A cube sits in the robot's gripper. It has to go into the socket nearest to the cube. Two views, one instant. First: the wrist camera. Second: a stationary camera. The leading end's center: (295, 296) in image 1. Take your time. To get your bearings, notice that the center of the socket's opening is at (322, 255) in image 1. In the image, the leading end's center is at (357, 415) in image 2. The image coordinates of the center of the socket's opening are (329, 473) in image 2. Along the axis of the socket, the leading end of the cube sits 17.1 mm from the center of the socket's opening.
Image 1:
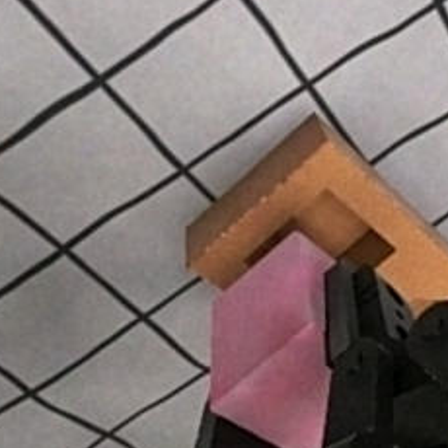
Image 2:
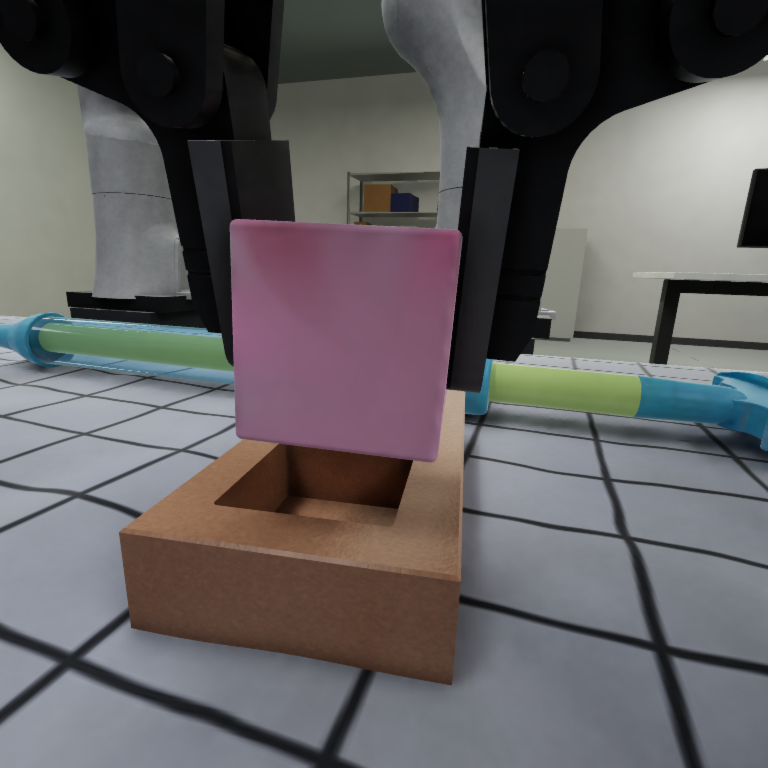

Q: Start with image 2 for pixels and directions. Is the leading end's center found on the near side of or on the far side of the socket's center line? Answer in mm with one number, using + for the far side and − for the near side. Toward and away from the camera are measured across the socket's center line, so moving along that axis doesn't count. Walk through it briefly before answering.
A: Image 2: leading end at (357, 415), socket at (329, 473)
Image 1: leading end at (295, 296), socket at (322, 255)
Let g be the gap along the axis, d the offset away from image 2's camera, and s the offset to the right in image 2
s ≈ 5.8 mm
In image 2 it looks 10.9 mm out along the axis: 0.9 g + 0.43 d - 0.01 s = 10.9
In image 1 it looks -11.1 mm across the axis (right is positive): 0.67 d - 0.75 s = -11.1
Solving: g = 17.0 mm, d = -10.1 mm
Answer: -10.1
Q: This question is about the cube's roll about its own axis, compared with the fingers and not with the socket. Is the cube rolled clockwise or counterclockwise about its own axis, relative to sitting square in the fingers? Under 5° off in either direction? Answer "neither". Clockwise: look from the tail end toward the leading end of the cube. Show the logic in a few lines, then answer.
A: Across its leading end, its midline runs from (276, 406) to (442, 425)
Square in the fingers, that would run from (276, 406) to (442, 425)
So it's rolled about 0°
Answer: neither
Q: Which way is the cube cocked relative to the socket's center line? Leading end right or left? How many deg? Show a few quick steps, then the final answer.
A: Leading end at (357, 415)
30 mm back along its center line: (364, 256)
If it were straight, that would be at (359, 256)
The difference has a component of 3.8 px right
At about 5.62 px/mm, that's 3.8 / 5.62 = 0.7 mm
Its tail end leans asin(0.7 / 30) = 1° that way, so its leading end points left
Answer: Left, 1°
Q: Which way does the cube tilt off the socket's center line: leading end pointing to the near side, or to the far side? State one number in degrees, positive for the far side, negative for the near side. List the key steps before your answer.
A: If it were straight, the cube would be seen about 72° from end-on
It's seen about 69° from end-on
Its tail end leans 72 - 69 = 3° to the near side, so its leading end points to the far side
Answer: 3
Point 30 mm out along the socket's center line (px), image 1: (345, 325)
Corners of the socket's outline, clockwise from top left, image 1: (240, 261), (325, 186), (397, 250), (318, 316)
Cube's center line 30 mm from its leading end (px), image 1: (311, 384)
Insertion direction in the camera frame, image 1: [-0.23, -0.43, 0.88]
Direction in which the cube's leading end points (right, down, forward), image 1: [-0.18, -0.43, 0.89]
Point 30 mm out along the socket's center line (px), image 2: (329, 341)
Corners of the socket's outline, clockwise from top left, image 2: (211, 504), (286, 436), (416, 449), (393, 527)
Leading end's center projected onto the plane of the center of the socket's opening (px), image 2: (355, 494)
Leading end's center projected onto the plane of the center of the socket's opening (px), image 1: (285, 258)
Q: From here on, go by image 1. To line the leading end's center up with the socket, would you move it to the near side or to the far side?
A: Far side
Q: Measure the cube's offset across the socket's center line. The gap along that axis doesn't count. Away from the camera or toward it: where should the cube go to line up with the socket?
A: Away from it
